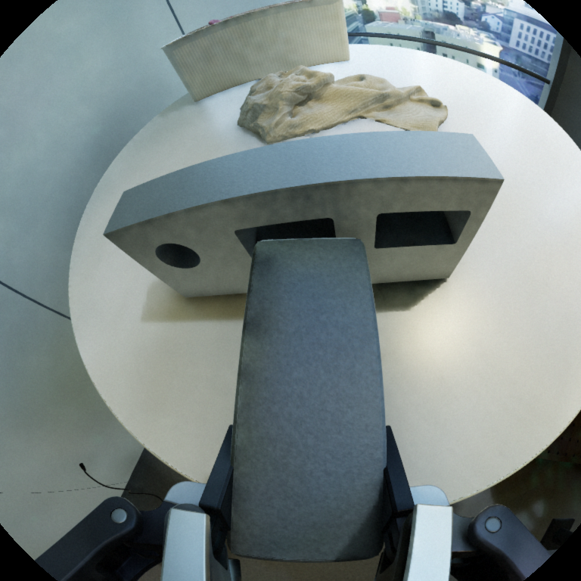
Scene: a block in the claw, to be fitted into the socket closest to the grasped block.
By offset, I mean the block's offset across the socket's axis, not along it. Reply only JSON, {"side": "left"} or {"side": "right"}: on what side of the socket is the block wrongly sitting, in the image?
{"side": "right"}
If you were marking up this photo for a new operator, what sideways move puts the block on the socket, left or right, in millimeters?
Left, 11.4 mm
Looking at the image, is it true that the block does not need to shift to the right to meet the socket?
Yes
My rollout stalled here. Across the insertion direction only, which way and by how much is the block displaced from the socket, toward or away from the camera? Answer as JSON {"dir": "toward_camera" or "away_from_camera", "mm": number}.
{"dir": "toward_camera", "mm": 4.5}
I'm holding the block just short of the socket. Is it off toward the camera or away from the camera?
It's off toward the camera.
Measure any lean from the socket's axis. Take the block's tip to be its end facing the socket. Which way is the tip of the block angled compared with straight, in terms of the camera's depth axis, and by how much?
Away from the camera, 7°
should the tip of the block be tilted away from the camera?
no
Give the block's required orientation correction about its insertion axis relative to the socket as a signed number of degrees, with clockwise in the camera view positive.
-9°
